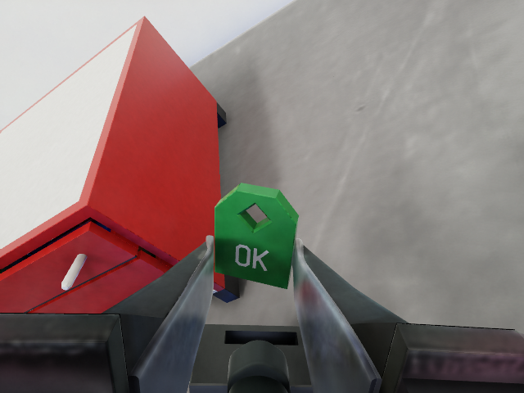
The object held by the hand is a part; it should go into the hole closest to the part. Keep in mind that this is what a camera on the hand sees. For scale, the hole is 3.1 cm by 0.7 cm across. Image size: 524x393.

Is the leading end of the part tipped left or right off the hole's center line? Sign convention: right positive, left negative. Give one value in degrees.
-1

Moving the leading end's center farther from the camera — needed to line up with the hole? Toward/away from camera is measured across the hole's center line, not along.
no

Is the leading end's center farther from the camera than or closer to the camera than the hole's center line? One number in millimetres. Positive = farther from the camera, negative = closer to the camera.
5.3

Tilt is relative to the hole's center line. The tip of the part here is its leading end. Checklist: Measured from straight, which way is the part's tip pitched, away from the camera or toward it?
The tip is pitched 5° away from the camera.

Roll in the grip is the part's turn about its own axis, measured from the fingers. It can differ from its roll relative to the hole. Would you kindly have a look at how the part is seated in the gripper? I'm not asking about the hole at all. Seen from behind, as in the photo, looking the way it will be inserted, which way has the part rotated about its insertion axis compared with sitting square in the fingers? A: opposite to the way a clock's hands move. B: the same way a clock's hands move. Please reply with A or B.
B

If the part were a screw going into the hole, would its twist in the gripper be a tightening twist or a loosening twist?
It would be a tightening twist of 15 degrees.

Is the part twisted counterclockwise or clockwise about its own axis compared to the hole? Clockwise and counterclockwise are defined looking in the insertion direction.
clockwise

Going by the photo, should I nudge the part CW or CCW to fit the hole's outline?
Nudge it 16° CCW.

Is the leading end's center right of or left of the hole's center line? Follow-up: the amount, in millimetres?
left, 5.5 mm

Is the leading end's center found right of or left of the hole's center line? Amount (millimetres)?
left, 5.5 mm

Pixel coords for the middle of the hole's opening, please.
[261, 337]

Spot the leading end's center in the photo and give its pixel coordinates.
[252, 276]

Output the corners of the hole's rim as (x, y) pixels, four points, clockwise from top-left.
[225, 330], [296, 332], [298, 345], [224, 343]

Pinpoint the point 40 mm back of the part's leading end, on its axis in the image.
[258, 189]

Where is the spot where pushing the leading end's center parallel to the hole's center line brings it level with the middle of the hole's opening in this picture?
[249, 327]
